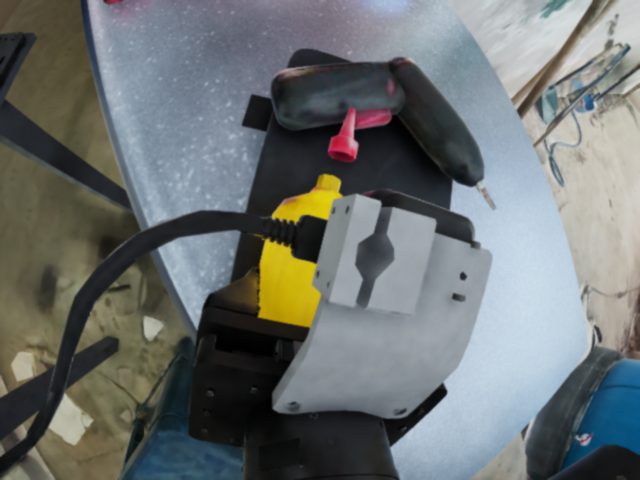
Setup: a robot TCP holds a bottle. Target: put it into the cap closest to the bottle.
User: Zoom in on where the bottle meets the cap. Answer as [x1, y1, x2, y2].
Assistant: [290, 130, 400, 240]
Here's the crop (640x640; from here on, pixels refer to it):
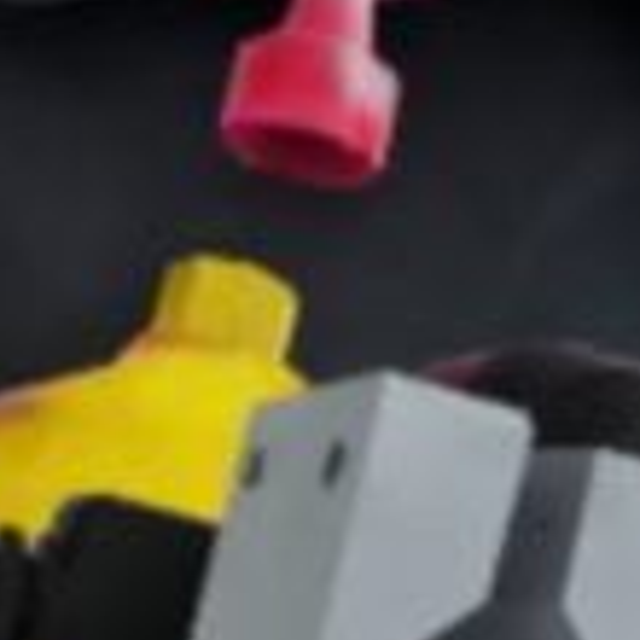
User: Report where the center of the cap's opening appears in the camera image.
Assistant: x=299, y=153
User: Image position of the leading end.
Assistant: x=232, y=287
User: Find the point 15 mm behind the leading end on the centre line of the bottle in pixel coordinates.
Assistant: x=201, y=407
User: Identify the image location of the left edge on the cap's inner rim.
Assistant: x=230, y=134
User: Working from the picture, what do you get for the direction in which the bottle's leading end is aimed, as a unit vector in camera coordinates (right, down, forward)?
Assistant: [0.24, -0.95, 0.20]
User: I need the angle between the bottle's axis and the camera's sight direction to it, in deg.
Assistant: 67
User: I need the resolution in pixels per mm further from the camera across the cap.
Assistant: 2.7
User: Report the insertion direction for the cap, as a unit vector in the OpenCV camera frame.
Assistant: [0.25, -0.97, 0.06]
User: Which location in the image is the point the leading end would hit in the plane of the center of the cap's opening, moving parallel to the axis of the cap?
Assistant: x=273, y=134
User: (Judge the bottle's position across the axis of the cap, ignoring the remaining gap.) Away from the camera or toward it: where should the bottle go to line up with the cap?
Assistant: Away from it
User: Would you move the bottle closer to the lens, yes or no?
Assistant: No
